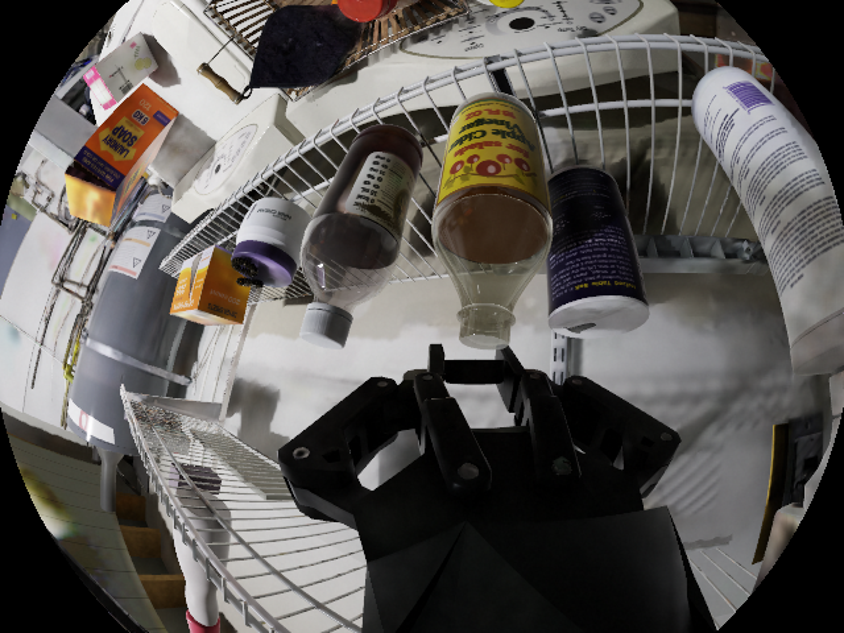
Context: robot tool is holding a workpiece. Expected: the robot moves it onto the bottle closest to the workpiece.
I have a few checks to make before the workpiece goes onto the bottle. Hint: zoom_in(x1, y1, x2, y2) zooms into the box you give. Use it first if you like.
zoom_in(400, 290, 540, 430)
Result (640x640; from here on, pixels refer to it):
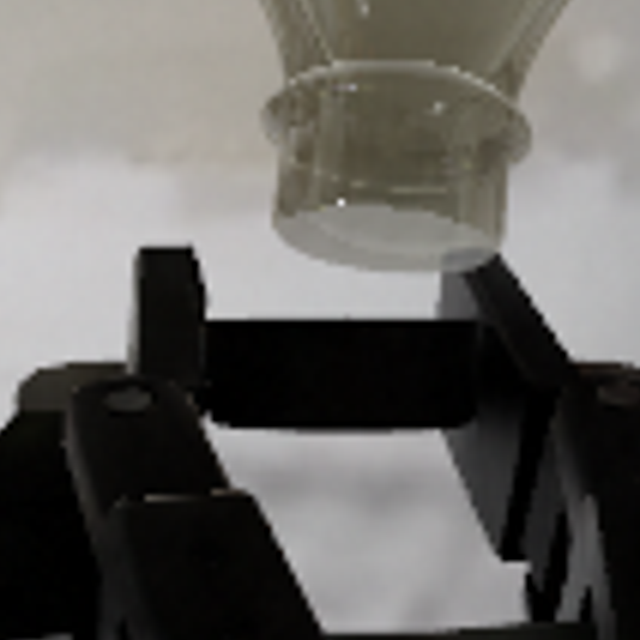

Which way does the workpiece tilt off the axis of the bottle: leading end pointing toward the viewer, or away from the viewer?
toward

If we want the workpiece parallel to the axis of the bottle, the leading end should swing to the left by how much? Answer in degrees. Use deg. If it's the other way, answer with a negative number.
-6.3

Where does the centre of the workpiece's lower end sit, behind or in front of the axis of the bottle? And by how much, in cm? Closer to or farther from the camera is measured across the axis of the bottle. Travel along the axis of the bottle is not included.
1.04 cm behind

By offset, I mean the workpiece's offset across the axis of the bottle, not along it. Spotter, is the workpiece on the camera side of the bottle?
No
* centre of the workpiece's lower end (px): (342, 320)
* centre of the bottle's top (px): (385, 243)
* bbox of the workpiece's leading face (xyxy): [205, 316, 478, 323]
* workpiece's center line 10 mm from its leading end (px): (341, 411)
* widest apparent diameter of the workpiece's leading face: 273 px
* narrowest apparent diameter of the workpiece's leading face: 8 px
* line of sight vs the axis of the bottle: 72.9°
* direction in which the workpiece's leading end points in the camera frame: [0.02, -0.99, 0.17]
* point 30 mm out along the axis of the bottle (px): (351, 530)
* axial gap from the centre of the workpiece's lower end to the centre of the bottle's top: 0.62 cm
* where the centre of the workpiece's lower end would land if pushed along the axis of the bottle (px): (348, 266)
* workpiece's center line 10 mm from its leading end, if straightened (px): (331, 409)
